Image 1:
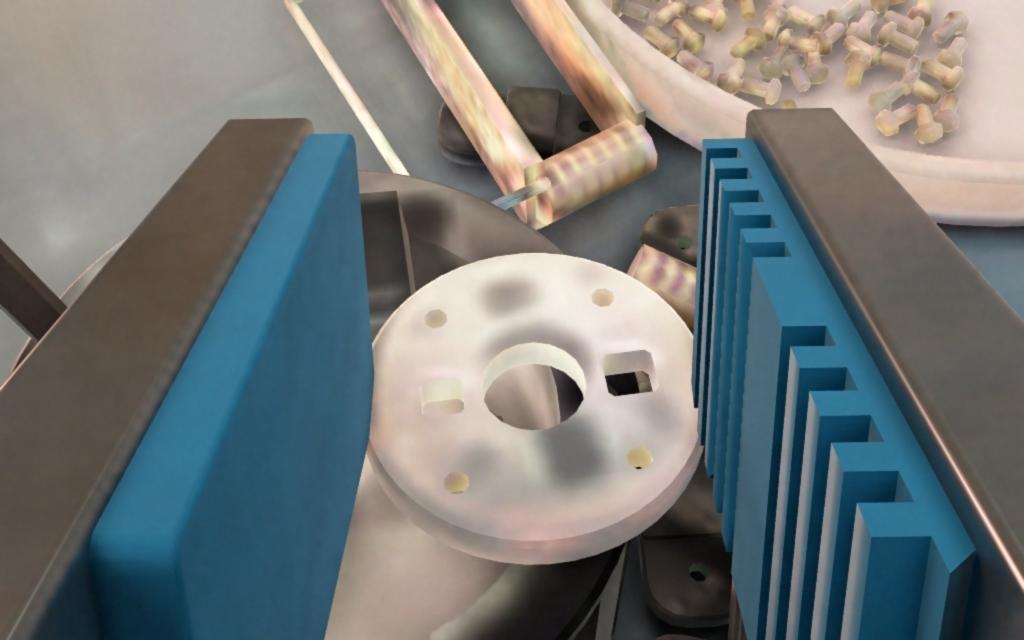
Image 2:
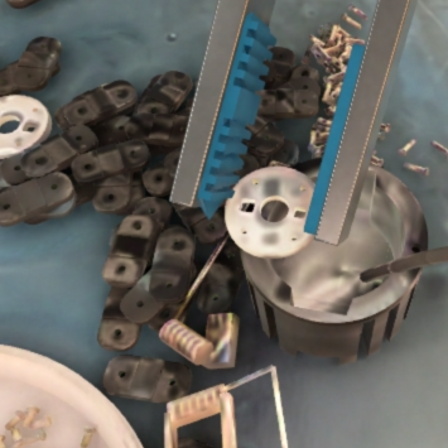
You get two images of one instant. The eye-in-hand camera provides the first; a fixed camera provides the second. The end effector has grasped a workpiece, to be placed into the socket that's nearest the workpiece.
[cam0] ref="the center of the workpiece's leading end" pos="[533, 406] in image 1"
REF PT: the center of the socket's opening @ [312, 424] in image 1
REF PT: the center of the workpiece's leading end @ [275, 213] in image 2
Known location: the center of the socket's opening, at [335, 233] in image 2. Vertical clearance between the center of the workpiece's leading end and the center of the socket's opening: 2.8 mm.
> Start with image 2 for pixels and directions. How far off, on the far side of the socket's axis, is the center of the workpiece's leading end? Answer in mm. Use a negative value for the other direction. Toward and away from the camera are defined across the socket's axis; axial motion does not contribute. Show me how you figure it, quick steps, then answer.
Image 2: bottom at [275, 213], socket at [335, 233]
Image 1: bottom at [533, 406], socket at [312, 424]
Let g be the gap along the axis, d the offset away from image 2's camera, and s the offset to the right in image 2
s ≈ -15.9 mm
In image 2 it looks 5.0 mm out along the axis: 0.44 g + 0.89 d + 0.09 s = 5.0
In image 1 it looks -4.1 mm out along the axis: 0.48 g - 0.88 d + 0.02 s = -4.1
Solving: g = 2.8 mm, d = 5.8 mm
Answer: +5.8
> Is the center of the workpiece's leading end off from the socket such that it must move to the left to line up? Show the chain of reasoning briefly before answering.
Bottom at [275, 213], socket at [335, 233]
Gap along the axis ≈ 2.8 mm
Pushed straight in, it lands at [275, 217]
Its miss has a component of 59.5 px to the left
Scale that way ≈ 3.74 px/mm
Offset = 59.5 / 3.74 = 15.9 mm
Answer: no
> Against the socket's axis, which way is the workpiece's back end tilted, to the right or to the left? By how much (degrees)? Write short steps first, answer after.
Bottom at [275, 213]
10 mm back along its center line: [272, 197]
If it were straight, that would be at [272, 194]
The difference has a component of 0.8 px to the left
At about 4.01 px/mm, that's 0.8 / 4.01 = 0.2 mm
Its back end leans asin(0.2 / 10) = 1° that way, so its bottom points to the right
Answer: left, 1°
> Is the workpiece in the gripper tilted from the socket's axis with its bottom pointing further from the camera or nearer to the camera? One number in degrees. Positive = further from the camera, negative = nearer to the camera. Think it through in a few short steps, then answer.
If it were straight, the workpiece would be seen about 28° from end-on
It's seen about 23° from end-on
Its back end leans 28 - 23 = 5° nearer to the camera, so its bottom points further from the camera
Answer: +5
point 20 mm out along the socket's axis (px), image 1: [263, 280]
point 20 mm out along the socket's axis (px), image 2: [337, 197]
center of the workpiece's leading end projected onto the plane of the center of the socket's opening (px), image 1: [533, 422]
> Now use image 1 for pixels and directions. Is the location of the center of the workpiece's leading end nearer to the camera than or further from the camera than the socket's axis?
nearer
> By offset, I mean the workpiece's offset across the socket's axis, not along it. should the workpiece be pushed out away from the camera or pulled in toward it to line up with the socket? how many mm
pushed out away from the camera, 3.2 mm
